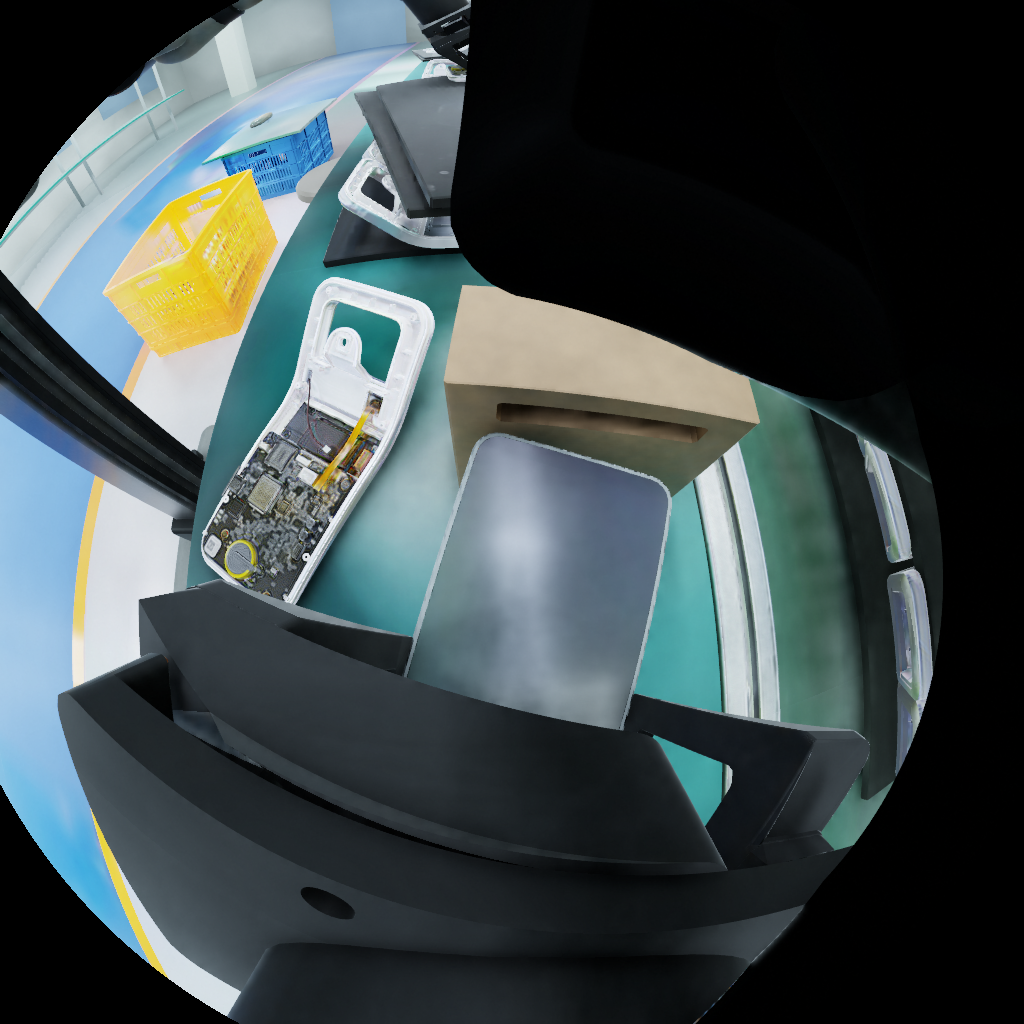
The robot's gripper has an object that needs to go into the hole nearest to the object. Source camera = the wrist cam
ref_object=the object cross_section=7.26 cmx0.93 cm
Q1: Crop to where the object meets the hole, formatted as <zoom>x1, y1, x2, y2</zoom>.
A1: <zoom>410, 370, 880, 840</zoom>
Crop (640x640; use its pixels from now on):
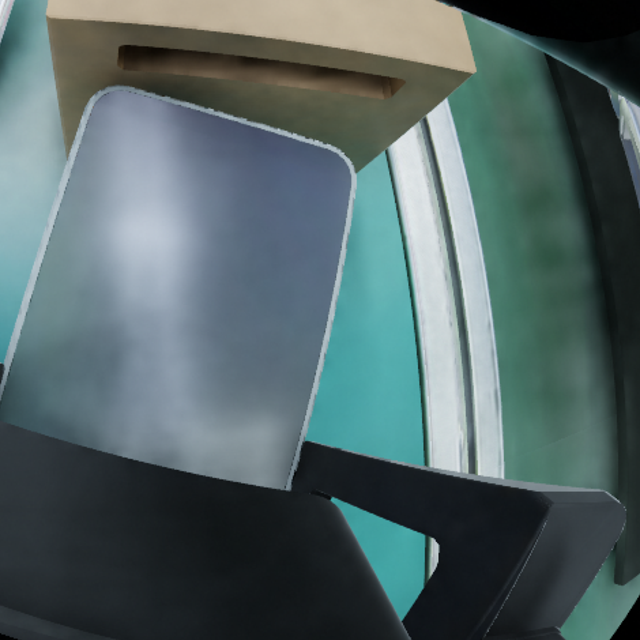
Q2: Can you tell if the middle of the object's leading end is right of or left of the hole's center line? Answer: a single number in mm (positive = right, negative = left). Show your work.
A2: Leading end at [229, 120], hole at [267, 71]
Gap along the axis ≈ 8.3 mm
Pushed straight in, it lands at [228, 92]
Its miss has a component of 39.6 px left
Scale that way ≈ 3.83 px/mm
Offset = 39.6 / 3.83 = 10.3 mm
So: -10.3
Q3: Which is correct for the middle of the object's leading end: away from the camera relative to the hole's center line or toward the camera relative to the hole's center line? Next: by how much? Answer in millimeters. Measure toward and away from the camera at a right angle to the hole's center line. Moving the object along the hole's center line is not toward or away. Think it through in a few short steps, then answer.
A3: Leading end at [229, 120], hole at [267, 71]
Gap along the axis ≈ 8.3 mm
Pushed straight in, it lands at [228, 92]
Its miss has a component of 20.0 px away from the camera
Scale that way ≈ 1.92 px/mm
Offset = 20.0 / 1.92 = 10.4 mm
So: away, 10.4 mm
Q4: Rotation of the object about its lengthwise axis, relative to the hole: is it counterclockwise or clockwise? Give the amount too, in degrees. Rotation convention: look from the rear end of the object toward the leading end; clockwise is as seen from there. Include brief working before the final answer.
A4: Across its leading end, its midline runs from [111, 88] to [341, 154]
Matched to the hole, that would run from [111, 87] to [341, 155]
So it's rolled about 0°
So: 0°
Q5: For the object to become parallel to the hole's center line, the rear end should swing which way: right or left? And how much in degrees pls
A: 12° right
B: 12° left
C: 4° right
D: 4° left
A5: A
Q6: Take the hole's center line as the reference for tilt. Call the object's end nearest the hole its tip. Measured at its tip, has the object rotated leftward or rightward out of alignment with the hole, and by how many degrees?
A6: Rightward, 12°
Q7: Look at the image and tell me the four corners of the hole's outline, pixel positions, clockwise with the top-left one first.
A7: [118, 44], [408, 80], [388, 100], [116, 69]
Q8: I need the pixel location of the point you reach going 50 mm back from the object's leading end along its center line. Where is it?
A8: [183, 308]
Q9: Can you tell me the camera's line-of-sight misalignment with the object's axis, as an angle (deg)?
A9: 64°
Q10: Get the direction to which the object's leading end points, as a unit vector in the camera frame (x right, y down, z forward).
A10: [0.26, -0.92, 0.28]
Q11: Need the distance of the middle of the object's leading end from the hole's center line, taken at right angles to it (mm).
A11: 14.7 mm
